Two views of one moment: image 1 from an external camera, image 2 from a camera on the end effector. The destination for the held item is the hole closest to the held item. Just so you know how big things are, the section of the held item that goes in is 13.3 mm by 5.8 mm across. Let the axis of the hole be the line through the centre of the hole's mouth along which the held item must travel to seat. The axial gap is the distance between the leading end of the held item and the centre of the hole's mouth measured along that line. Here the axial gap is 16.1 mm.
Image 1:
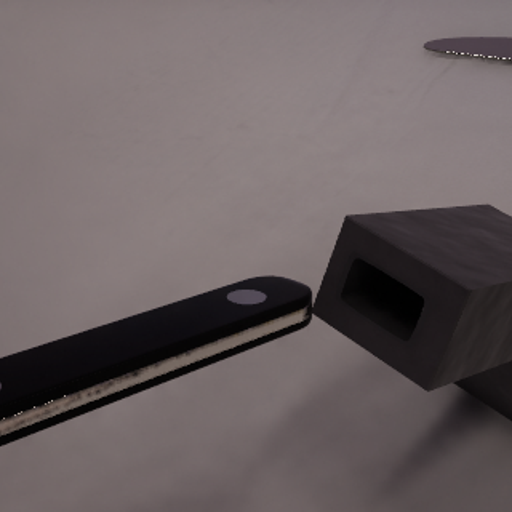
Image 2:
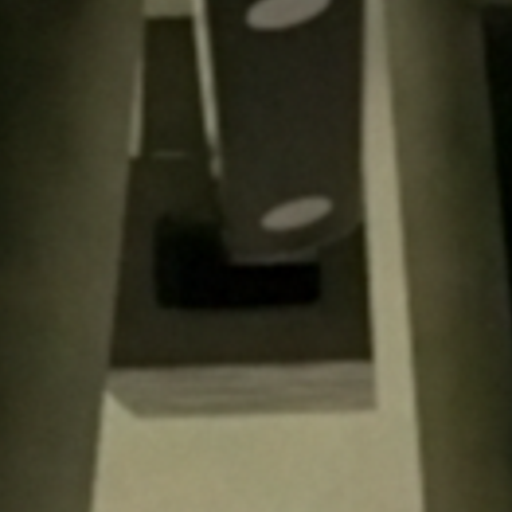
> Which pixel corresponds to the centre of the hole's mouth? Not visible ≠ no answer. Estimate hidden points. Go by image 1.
[381, 299]
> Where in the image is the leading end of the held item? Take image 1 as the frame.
[300, 294]
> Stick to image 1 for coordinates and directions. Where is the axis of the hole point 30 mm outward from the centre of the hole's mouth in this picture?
[272, 321]
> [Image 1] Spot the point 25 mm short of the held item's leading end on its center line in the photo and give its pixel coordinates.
[185, 335]
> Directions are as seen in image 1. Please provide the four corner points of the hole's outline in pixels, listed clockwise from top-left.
[355, 254], [427, 299], [408, 344], [338, 299]
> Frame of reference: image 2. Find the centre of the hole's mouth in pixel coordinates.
[236, 257]
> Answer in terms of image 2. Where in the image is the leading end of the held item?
[290, 227]
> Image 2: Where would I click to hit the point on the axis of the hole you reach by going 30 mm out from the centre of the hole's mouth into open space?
[217, 210]
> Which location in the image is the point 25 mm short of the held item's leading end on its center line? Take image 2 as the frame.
[286, 132]
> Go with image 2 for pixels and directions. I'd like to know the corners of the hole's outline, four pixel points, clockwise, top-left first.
[152, 212], [317, 206], [321, 304], [153, 310]
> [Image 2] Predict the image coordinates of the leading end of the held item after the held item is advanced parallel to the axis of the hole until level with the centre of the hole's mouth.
[296, 252]
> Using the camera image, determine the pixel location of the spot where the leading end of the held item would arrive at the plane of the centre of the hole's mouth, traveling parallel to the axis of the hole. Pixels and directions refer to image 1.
[355, 284]
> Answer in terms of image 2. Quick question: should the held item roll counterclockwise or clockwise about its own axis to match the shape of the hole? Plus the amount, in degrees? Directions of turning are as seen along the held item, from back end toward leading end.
13 degrees clockwise
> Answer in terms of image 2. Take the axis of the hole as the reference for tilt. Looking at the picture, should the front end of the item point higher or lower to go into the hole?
higher
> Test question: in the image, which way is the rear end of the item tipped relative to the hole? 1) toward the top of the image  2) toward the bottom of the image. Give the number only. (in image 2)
1
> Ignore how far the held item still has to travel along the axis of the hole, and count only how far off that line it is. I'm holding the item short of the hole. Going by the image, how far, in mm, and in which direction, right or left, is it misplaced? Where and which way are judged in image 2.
6.1 mm, right
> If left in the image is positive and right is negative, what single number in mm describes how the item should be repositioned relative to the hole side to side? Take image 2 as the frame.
+6.1 mm
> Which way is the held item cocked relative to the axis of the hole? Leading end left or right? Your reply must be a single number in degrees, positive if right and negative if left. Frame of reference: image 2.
-1
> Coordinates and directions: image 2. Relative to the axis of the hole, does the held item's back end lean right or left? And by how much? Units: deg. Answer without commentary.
1 degree right
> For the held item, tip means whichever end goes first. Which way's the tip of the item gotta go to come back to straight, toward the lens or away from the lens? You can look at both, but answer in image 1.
Away
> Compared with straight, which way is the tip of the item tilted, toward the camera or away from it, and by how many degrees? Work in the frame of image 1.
Toward the camera, 7°
